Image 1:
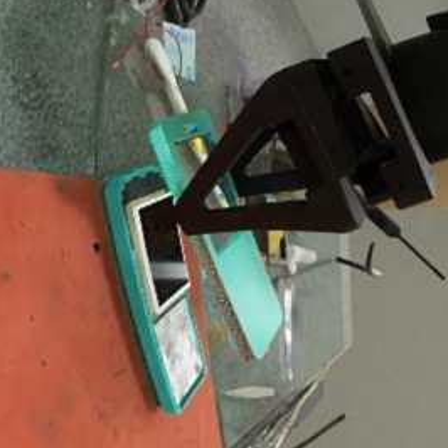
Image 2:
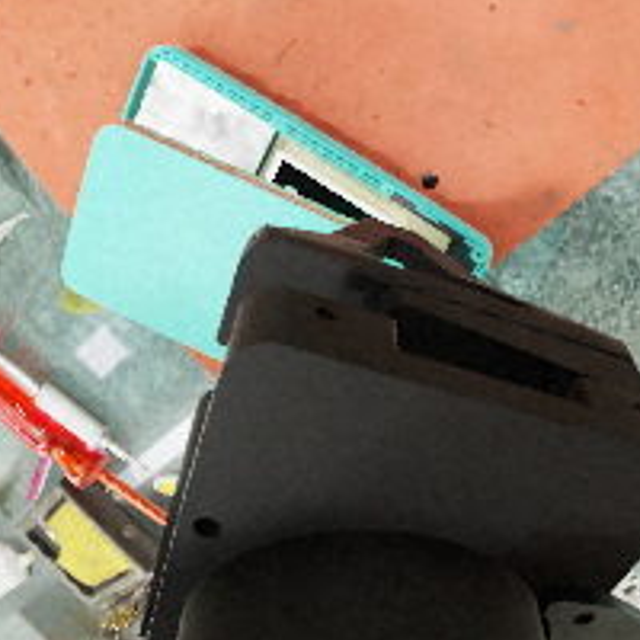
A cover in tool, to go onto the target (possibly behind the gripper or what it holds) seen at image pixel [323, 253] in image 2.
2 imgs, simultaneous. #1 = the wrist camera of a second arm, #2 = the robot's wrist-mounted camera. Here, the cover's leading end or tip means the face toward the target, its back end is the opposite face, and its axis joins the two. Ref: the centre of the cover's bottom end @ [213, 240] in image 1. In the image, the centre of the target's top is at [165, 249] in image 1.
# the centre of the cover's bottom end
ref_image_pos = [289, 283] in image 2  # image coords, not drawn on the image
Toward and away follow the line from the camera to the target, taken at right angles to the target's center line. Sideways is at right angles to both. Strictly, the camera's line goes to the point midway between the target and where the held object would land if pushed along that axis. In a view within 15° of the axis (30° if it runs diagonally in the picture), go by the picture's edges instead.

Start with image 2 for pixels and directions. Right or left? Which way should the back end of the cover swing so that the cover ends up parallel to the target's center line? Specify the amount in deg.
Left, 11 deg
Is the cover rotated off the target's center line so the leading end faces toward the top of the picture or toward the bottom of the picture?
Up
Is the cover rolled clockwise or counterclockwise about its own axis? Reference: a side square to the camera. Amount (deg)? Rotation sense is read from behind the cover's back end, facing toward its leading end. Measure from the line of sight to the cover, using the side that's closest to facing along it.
Counterclockwise, 4 deg
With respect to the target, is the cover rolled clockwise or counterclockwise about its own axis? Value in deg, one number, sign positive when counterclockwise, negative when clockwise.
4
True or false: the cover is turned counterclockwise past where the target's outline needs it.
True
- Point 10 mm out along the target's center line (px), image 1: [183, 246]
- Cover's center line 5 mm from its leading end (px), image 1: [222, 237]
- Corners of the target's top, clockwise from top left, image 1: [135, 207], [173, 191], [191, 286], [159, 314]
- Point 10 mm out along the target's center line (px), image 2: [311, 264]
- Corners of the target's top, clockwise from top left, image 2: [277, 149], [434, 249], [368, 352], [225, 258]
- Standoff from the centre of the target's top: 26.9 mm
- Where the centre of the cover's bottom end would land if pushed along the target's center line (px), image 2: [325, 251]
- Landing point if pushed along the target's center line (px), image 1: [164, 250]
